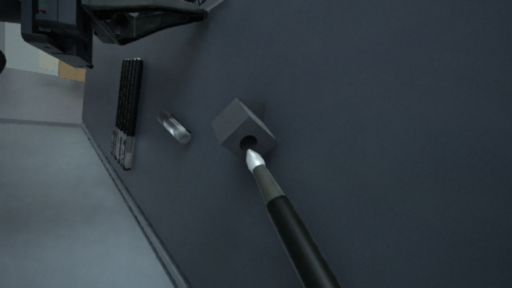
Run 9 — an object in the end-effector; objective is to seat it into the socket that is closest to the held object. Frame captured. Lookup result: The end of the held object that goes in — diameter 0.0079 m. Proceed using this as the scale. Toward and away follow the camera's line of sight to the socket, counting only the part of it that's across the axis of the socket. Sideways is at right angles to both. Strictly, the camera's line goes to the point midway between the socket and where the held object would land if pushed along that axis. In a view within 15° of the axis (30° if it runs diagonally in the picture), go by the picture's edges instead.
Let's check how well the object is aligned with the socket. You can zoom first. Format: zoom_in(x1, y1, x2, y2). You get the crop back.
zoom_in(200, 110, 300, 210)
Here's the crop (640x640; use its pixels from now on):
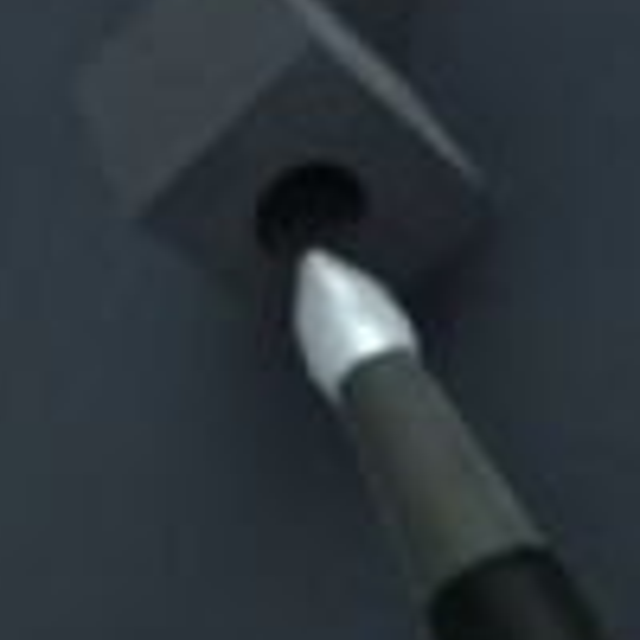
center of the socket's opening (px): (309, 213)
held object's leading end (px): (312, 260)
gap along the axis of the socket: 2.0 mm
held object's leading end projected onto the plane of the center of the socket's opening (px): (304, 246)
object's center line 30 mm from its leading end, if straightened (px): (462, 522)
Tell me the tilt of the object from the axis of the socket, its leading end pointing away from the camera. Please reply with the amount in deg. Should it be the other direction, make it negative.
-10
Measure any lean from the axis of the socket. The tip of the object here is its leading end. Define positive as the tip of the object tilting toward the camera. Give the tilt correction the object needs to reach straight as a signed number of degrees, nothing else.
-10
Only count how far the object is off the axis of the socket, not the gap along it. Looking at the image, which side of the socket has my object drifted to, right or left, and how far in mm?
Left, 1.6 mm
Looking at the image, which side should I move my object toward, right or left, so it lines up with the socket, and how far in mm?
Right, 1.6 mm
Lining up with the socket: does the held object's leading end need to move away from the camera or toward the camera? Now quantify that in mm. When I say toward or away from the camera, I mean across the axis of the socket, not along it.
toward, 2.4 mm
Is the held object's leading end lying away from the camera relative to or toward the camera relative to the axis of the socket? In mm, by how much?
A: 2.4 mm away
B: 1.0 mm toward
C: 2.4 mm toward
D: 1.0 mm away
A
